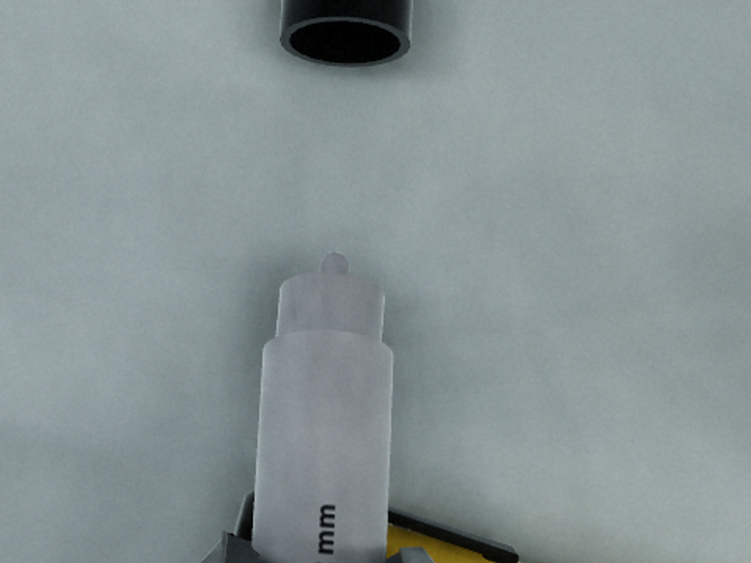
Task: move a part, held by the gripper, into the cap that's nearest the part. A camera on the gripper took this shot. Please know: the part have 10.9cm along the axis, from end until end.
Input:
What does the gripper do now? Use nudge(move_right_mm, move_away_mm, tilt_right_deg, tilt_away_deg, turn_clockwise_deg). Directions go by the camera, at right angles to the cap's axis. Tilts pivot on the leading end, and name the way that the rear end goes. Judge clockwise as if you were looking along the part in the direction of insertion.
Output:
nudge(-0.1, 3.1, 0, 12, 0)
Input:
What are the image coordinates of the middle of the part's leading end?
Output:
(335, 253)
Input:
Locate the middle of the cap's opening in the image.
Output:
(345, 43)
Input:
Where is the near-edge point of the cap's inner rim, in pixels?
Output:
(346, 20)
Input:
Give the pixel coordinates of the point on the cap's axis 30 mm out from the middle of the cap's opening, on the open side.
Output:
(333, 278)
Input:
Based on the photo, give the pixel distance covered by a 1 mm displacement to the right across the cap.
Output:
7.9
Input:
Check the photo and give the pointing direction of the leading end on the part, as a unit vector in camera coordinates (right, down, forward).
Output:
[0.05, -0.96, 0.26]
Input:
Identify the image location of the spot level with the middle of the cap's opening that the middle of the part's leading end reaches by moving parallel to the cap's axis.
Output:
(346, 33)
